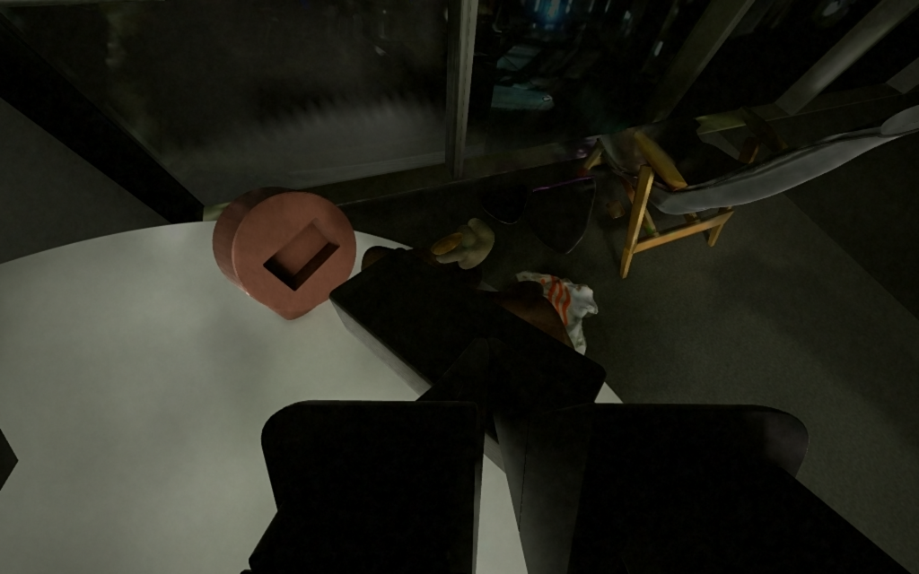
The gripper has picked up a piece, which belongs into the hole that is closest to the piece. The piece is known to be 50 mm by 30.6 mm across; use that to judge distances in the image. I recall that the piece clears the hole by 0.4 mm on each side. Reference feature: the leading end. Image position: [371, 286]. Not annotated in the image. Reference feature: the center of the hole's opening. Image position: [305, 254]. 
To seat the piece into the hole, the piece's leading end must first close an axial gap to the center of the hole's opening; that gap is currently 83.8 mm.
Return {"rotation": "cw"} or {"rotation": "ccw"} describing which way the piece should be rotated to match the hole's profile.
{"rotation": "ccw"}

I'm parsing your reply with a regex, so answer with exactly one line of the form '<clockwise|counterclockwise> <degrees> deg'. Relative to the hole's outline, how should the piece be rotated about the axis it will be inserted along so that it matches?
counterclockwise 12 deg

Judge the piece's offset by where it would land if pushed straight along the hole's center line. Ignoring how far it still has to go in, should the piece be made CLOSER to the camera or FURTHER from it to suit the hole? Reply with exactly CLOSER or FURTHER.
FURTHER

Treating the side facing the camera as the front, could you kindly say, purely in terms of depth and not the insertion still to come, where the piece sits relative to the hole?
In front of it
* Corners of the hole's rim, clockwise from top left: [261, 265], [316, 216], [340, 245], [294, 291]

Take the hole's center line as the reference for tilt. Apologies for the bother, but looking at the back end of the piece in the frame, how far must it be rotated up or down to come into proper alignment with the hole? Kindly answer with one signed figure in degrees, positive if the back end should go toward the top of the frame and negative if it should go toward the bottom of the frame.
+10°

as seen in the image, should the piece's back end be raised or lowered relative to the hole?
it should be raised.
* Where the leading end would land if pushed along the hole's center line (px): [297, 253]

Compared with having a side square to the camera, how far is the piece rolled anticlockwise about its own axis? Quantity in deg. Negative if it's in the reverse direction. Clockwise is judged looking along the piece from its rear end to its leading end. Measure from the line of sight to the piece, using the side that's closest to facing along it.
-23
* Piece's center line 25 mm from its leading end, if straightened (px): [402, 299]
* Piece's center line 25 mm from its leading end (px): [400, 307]
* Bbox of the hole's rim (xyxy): [261, 216, 340, 291]

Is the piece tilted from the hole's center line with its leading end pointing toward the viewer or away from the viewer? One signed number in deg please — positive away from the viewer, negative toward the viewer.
-5
